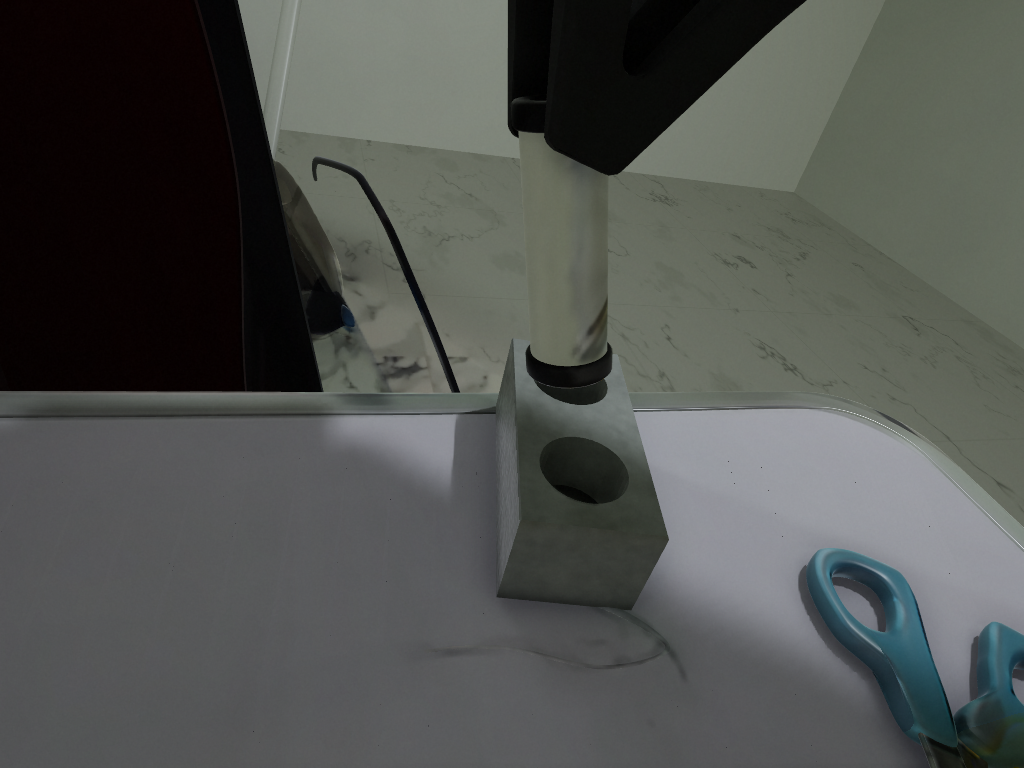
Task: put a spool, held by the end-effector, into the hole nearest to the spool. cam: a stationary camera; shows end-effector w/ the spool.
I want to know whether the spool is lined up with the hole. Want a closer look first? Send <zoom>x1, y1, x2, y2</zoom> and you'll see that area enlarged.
<zoom>290, 30, 880, 620</zoom>
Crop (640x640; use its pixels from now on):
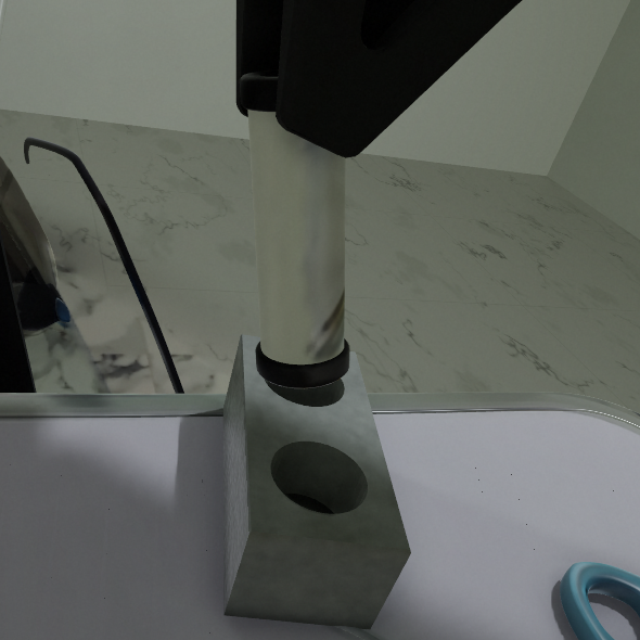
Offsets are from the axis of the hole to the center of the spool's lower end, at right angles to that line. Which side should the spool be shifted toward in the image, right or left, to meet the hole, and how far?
Right, 10.7 mm
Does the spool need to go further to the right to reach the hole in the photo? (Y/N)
Y
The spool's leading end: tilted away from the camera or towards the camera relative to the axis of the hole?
Towards
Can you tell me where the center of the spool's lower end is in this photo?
(302, 366)
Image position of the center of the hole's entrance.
(319, 475)
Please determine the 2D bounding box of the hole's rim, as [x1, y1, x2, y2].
[270, 441, 367, 513]
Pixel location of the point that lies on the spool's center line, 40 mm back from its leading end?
(298, 161)
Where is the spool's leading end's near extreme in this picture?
(292, 389)
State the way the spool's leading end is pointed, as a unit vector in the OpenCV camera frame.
[0.06, 0.87, 0.49]
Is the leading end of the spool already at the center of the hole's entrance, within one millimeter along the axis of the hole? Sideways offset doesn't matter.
No
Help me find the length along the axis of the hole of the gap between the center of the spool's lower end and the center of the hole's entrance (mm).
27.7 mm
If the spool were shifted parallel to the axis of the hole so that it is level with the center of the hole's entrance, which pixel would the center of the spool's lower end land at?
(271, 465)
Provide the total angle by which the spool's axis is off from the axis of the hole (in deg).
17°
